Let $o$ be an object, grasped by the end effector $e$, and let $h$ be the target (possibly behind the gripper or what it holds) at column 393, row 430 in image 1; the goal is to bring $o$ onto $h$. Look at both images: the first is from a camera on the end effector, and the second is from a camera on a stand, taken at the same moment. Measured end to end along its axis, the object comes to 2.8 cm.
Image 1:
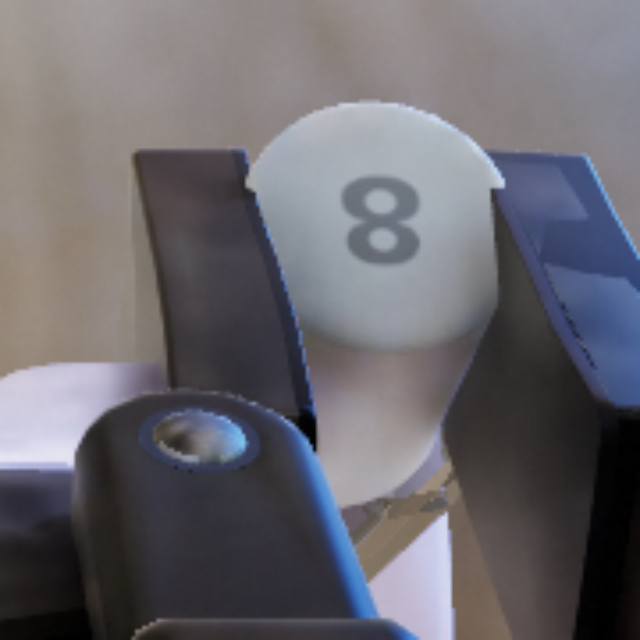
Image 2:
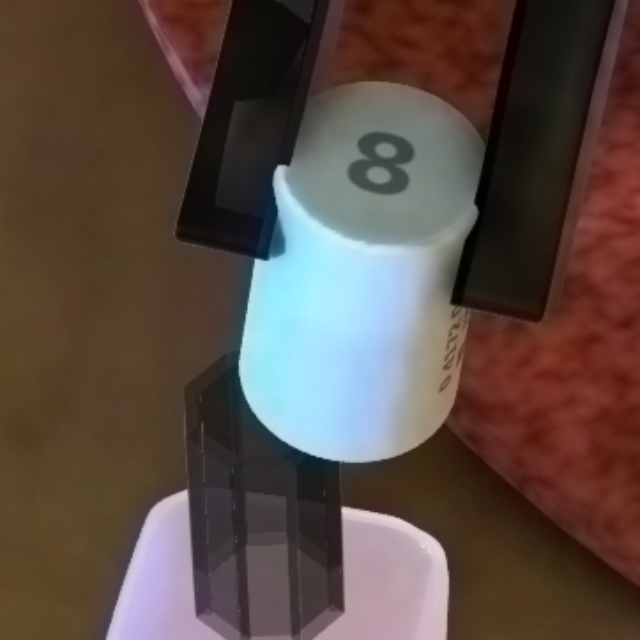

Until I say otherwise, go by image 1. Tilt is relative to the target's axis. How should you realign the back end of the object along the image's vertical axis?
Tilt it down
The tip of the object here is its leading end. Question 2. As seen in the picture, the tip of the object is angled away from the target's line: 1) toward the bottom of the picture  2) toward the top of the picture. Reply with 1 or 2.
1
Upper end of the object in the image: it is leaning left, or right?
left
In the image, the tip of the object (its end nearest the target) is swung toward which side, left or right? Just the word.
right
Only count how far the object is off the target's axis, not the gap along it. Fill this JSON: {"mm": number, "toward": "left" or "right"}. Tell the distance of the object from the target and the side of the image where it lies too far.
{"mm": 7.4, "toward": "left"}
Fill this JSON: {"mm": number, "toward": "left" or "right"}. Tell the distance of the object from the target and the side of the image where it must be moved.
{"mm": 7.4, "toward": "right"}
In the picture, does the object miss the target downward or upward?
It misses upward in the picture.
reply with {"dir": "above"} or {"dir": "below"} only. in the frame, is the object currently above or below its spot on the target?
{"dir": "above"}
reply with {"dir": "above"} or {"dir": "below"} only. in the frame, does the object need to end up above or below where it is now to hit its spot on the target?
{"dir": "below"}
